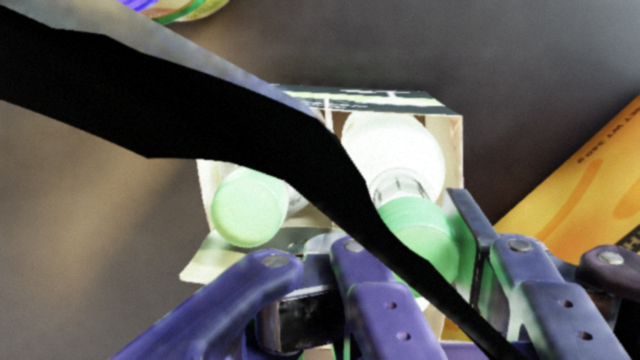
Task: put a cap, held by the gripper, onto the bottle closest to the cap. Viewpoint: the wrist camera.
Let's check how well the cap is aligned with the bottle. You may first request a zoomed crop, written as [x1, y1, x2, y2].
[340, 170, 470, 300]
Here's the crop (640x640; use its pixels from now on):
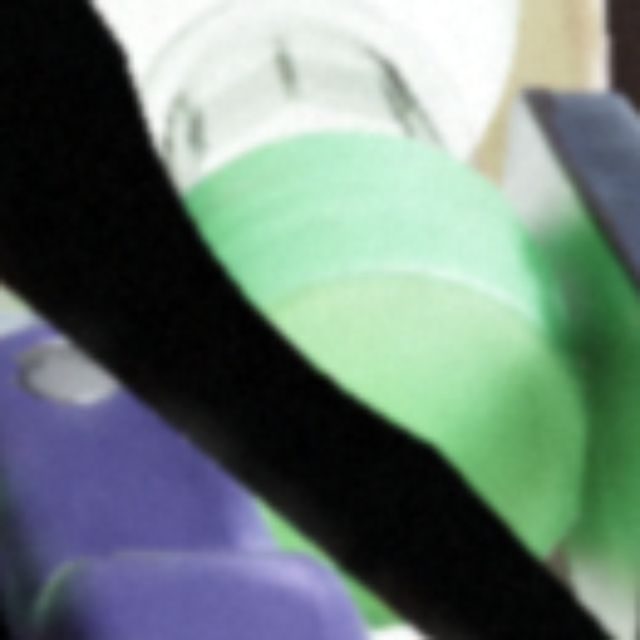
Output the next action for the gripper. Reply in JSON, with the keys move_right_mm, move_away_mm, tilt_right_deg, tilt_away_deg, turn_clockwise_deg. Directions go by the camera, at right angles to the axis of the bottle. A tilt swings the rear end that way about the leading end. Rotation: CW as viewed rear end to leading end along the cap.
{"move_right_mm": 0.4, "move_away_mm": 0.2, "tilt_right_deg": 0, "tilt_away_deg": -10, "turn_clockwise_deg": 0}
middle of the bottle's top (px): (318, 233)
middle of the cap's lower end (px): (332, 306)
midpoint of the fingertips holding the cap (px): (317, 236)
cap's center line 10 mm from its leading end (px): (357, 388)
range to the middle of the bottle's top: 18.5 cm
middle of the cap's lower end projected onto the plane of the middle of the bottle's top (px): (311, 232)
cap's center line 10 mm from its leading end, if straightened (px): (349, 362)
